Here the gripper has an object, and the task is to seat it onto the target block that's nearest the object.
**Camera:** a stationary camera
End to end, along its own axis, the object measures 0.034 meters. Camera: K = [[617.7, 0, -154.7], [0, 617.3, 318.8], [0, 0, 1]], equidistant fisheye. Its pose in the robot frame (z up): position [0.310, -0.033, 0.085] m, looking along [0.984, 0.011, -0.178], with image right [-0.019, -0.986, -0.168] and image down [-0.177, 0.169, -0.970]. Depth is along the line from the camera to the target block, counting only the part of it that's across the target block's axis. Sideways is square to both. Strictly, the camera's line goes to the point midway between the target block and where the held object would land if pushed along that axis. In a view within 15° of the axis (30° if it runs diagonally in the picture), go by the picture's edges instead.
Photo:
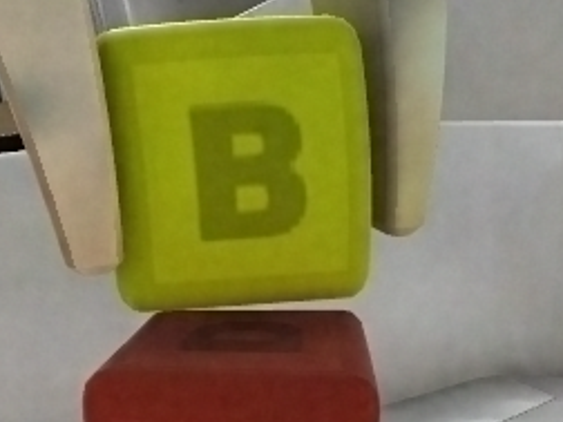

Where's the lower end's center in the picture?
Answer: (226, 271)
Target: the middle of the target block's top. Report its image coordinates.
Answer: (242, 335)
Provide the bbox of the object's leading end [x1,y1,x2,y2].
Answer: [115, 237, 369, 320]
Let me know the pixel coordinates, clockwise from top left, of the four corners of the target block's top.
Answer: (82, 373), (153, 307), (356, 305), (376, 383)
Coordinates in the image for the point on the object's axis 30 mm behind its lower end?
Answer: (208, 60)
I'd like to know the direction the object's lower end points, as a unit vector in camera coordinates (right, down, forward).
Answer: [0.20, 0.93, 0.30]
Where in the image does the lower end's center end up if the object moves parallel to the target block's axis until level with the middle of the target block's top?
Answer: (228, 308)
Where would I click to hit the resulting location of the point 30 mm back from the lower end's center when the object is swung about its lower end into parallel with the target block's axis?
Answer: (200, 63)
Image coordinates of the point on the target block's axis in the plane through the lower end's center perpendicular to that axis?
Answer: (240, 292)
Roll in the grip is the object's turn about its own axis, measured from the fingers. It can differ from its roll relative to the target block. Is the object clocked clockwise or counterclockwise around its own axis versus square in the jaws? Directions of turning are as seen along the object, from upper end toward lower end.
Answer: clockwise
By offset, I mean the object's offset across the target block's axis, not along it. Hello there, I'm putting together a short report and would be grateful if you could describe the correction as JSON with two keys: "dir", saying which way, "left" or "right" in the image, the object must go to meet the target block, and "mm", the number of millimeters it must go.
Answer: {"dir": "right", "mm": 1.8}
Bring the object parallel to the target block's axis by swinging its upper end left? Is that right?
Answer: yes
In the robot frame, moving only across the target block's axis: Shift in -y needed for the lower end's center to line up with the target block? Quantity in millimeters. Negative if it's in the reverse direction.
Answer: -7.5
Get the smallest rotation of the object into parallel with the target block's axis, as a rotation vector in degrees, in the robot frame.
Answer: [2, 7, 0]
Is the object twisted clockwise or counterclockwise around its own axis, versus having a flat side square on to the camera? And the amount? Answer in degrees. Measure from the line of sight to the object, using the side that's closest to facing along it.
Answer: counterclockwise, 12 degrees
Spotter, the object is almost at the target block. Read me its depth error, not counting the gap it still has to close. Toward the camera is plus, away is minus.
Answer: -15.2 mm
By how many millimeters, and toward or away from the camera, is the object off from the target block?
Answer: 15.2 mm away from the camera.
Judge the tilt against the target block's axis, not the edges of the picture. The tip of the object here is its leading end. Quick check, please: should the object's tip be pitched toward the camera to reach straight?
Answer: Yes
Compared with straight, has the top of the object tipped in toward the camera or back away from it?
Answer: It has tipped 7 degrees in toward the camera.
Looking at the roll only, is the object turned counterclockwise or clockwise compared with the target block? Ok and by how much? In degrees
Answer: counterclockwise, 19 degrees
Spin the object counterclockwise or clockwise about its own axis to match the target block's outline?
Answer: clockwise
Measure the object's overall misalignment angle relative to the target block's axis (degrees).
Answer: 8 degrees
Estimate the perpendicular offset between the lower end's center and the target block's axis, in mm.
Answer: 15.3 mm
